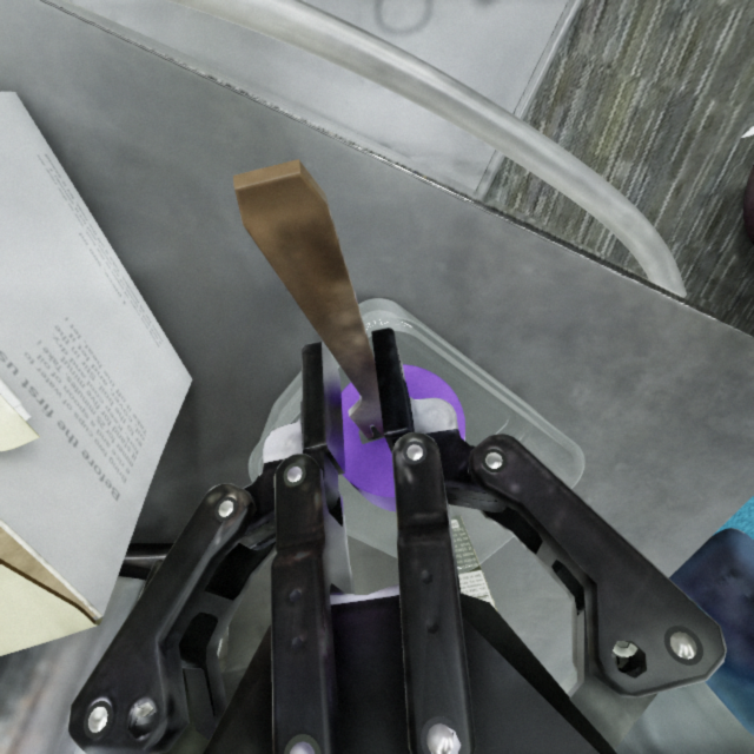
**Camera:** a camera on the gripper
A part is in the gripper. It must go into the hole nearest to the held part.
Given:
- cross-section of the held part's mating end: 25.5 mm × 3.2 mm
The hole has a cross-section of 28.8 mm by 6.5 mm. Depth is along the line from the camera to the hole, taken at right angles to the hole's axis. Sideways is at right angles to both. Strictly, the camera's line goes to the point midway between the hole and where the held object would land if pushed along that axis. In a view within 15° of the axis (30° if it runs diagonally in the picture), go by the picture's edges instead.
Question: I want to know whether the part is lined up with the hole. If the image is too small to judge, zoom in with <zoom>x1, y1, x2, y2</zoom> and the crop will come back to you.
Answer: <zoom>320, 290, 510, 480</zoom>
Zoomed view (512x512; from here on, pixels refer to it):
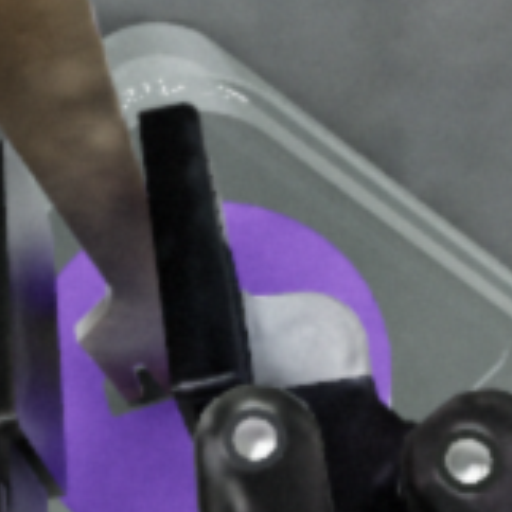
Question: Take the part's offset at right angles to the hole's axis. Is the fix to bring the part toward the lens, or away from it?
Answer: Away from the lens, 4 mm.
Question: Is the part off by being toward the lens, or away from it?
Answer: Toward the lens, 4 mm.
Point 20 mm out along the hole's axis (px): (183, 328)
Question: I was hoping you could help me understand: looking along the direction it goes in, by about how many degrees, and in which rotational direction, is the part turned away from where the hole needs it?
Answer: 7° clockwise
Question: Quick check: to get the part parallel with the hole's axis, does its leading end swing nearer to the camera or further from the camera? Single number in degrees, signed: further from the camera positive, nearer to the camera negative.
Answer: -6
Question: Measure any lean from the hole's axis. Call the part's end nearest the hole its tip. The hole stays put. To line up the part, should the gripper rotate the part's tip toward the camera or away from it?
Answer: Rotate the tip 6° toward the camera.
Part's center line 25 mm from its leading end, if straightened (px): (170, 330)
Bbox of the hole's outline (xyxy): [119, 328, 280, 408]
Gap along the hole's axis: 5 mm
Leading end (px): (192, 381)
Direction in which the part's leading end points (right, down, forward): [0.14, 0.33, 0.93]
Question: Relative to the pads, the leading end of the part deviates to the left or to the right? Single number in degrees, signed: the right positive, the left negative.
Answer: -1
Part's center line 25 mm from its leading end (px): (175, 345)
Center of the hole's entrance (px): (199, 368)
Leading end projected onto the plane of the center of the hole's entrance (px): (195, 389)
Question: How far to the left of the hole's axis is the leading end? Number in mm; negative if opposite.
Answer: 2
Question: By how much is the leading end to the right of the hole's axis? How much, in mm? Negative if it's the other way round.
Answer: -2
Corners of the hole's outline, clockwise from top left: (119, 376), (269, 328), (280, 360), (128, 408)
